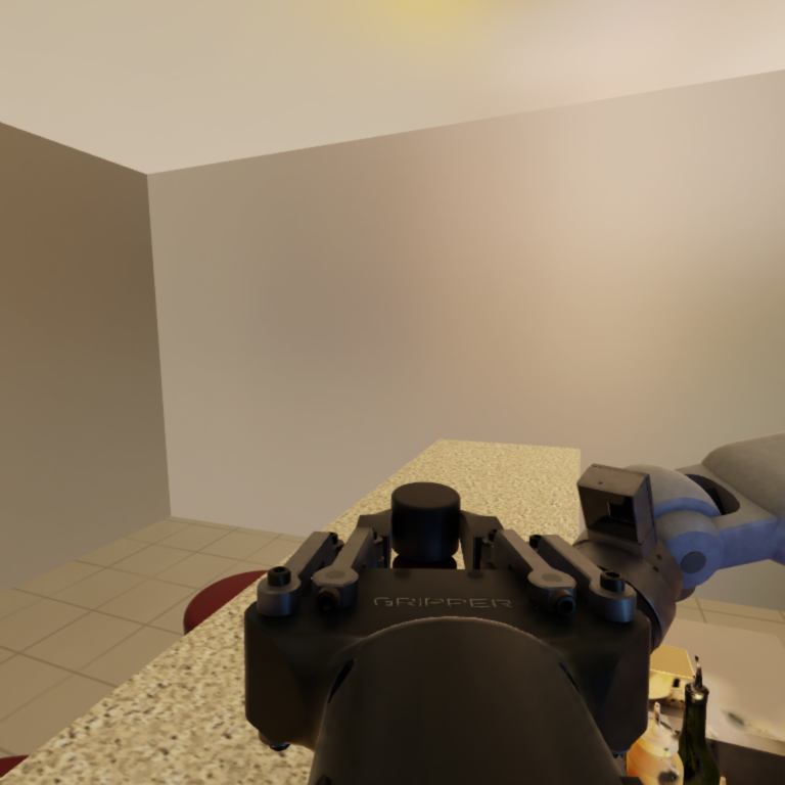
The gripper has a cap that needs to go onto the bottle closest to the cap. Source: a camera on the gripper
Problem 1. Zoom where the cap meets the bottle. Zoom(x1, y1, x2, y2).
zoom(330, 460, 470, 600)
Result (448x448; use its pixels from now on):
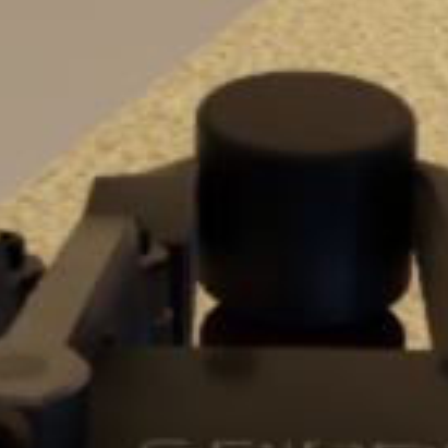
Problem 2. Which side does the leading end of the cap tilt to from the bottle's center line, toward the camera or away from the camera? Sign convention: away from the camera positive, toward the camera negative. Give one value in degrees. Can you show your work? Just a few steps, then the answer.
Leading end at [302, 267]
20 mm back along its center line: [305, 135]
If it were straight, that would be at [301, 131]
The difference has a component of 4.0 px toward the camera
At about 2.45 px/mm, that's 4.0 / 2.45 = 1.6 mm
Its upper end leans asin(1.6 / 20) = 5° that way, so its leading end points away from the camera
=> 5
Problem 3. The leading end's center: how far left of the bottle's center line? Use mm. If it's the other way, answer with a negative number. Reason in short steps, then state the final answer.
Leading end at [302, 267], bottle at [302, 327]
Gap along the axis ≈ 3.0 mm
Pushed straight on, it lands at [302, 287]
Its miss has a component of 0.5 px right
Scale that way ≈ 7.24 px/mm
Offset = 0.5 / 7.24 = 0.1 mm
=> -0.1
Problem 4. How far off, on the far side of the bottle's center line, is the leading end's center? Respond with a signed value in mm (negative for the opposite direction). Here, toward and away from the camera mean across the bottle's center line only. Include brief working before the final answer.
Leading end at [302, 267], bottle at [302, 327]
Gap along the axis ≈ 3.0 mm
Pushed straight on, it lands at [302, 287]
Its miss has a component of 39.5 px away from the camera
Scale that way ≈ 3.26 px/mm
Offset = 39.5 / 3.26 = 12.1 mm
=> 12.1
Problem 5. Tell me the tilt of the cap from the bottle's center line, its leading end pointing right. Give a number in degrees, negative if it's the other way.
-1
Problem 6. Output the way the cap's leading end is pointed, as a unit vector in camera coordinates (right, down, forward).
[-0.01, 0.98, 0.20]
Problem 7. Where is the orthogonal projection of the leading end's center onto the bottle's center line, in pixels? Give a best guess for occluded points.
[302, 305]
